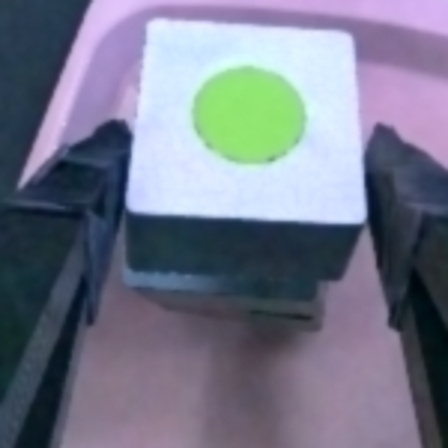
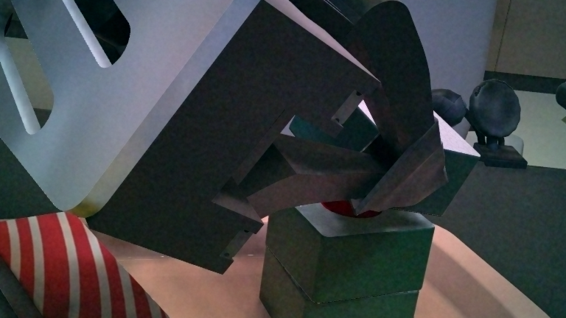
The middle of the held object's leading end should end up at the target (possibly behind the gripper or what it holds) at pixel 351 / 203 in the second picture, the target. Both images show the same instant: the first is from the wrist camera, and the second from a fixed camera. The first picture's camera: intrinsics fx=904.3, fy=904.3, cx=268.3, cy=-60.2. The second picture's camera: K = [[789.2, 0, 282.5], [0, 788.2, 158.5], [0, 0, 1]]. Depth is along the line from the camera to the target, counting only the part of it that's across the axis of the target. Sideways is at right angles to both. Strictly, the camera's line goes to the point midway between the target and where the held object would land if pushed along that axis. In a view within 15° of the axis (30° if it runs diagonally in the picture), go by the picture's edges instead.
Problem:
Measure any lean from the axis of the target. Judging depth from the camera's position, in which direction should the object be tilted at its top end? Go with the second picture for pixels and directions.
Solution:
Away from the camera's position
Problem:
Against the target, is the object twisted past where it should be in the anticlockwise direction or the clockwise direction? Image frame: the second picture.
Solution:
anticlockwise
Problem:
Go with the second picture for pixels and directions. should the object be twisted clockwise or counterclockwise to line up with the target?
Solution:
clockwise
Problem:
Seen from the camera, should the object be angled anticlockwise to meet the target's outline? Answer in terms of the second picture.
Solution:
No
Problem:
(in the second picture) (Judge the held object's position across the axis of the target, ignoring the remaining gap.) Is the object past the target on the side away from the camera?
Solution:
No
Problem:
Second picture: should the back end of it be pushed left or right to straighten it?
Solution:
left
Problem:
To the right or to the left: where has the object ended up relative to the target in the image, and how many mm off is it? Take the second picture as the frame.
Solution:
To the right, 2.0 mm
